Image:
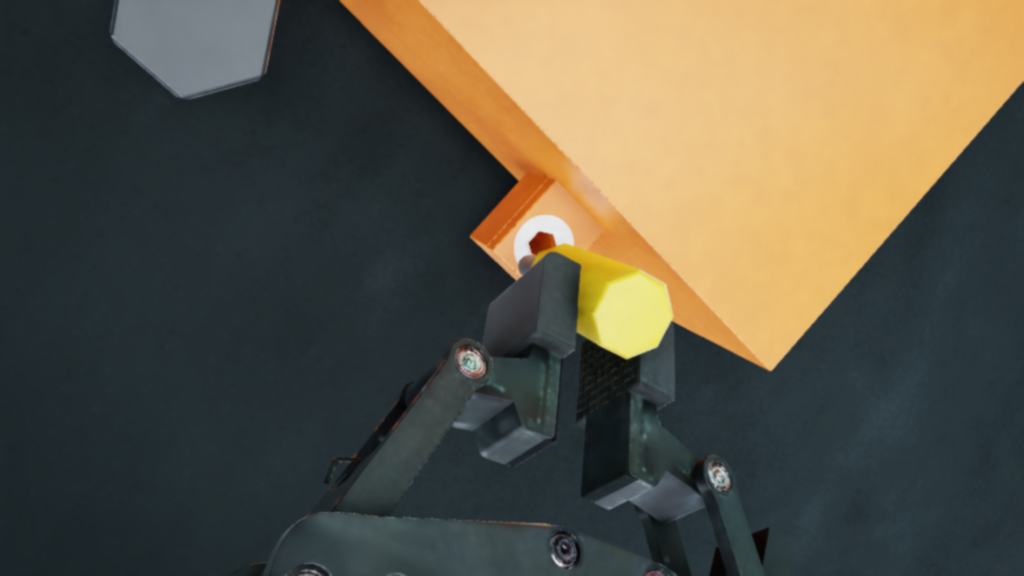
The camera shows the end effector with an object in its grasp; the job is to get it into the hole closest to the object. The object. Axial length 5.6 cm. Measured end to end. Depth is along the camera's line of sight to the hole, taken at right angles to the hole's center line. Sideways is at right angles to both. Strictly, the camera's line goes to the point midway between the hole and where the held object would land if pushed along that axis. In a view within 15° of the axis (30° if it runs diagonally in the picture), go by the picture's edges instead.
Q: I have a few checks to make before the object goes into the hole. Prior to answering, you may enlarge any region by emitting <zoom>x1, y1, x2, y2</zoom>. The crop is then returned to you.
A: <zoom>420, 180, 590, 350</zoom>
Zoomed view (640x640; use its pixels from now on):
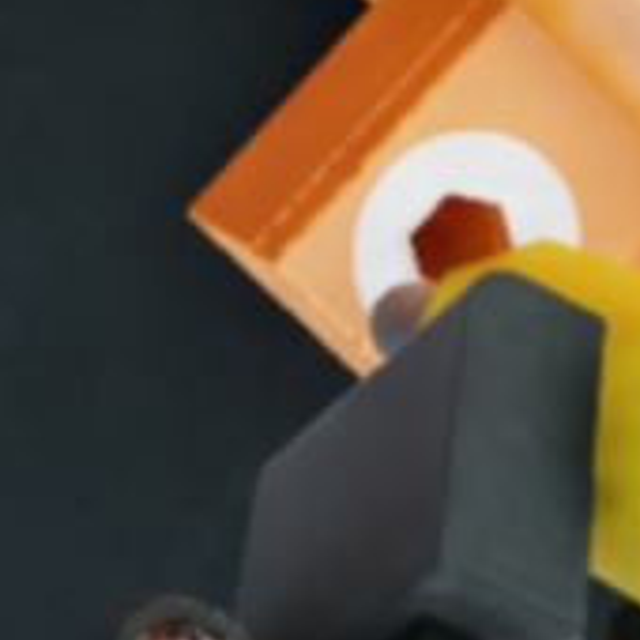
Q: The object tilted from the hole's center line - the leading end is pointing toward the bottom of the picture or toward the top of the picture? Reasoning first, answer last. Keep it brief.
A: Leading end at (387, 313)
30 mm back along its center line: (580, 403)
If it were straight, that would be at (574, 421)
The difference has a component of 18.4 px toward the top of the picture
At about 19.68 px/mm, that's 18.4 / 19.68 = 0.9 mm
Its rear end leans asin(0.9 / 30) = 2° that way, so its leading end points toward the bottom of the picture
Answer: Down
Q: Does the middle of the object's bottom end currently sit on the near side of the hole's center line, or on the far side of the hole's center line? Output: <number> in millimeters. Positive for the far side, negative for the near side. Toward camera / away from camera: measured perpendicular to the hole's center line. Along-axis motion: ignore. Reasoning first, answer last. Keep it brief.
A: Leading end at (387, 313), hole at (467, 251)
Gap along the axis ≈ 7.1 mm
Pushed straight in, it lands at (351, 292)
Its miss has a component of 83.1 px to the near side
Scale that way ≈ 14.99 px/mm
Offset = 83.1 / 14.99 = 5.5 mm
Answer: -5.5
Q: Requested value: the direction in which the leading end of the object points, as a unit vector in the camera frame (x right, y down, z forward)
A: [-0.31, -0.18, 0.93]
